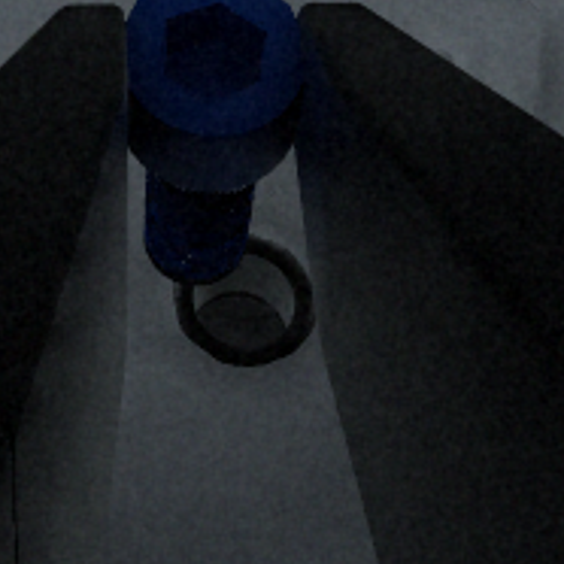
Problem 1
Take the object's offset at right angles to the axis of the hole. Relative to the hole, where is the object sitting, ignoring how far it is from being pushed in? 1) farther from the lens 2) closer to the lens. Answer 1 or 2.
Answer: 2
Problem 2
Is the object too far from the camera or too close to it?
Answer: Too close to the camera, by 6.9 mm.
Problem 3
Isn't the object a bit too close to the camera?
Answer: Yes
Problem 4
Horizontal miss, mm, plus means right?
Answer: -4.5 mm
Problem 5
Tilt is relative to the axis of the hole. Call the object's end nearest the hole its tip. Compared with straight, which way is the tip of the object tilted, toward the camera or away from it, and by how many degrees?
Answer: Away from the camera, 2°
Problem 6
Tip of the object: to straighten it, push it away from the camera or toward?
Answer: Toward
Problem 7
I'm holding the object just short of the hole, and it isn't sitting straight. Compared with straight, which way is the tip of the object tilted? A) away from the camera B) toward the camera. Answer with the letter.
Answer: A
